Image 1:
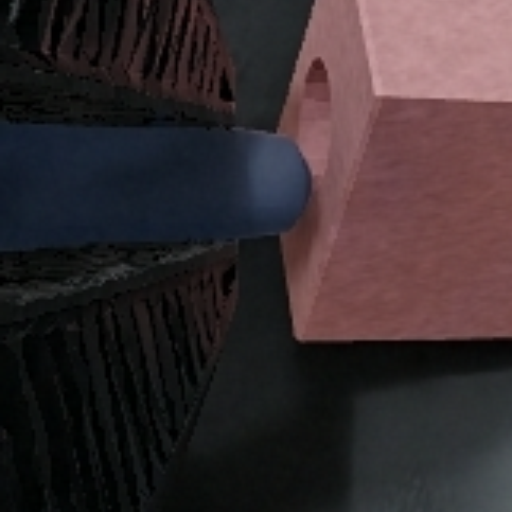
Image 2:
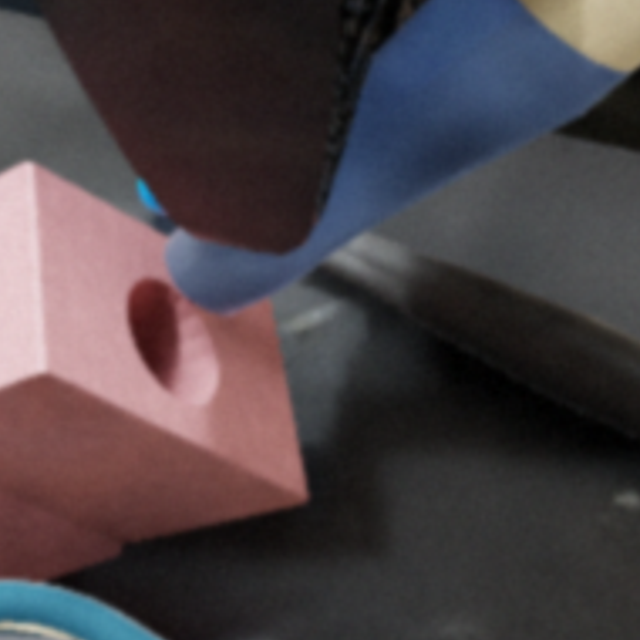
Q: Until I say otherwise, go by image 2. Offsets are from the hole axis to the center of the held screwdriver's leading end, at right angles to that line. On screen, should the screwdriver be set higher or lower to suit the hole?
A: lower
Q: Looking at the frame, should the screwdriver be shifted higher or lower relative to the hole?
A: Lower
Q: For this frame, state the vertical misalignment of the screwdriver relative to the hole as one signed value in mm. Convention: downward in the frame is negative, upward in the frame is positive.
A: +4 mm
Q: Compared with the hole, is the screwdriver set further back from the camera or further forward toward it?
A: Further back
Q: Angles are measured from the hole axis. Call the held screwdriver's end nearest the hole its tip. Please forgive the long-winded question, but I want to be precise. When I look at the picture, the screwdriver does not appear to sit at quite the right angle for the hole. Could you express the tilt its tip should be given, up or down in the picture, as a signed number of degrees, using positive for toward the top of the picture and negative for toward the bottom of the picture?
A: +12°
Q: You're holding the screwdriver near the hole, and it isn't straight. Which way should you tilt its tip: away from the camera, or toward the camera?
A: toward
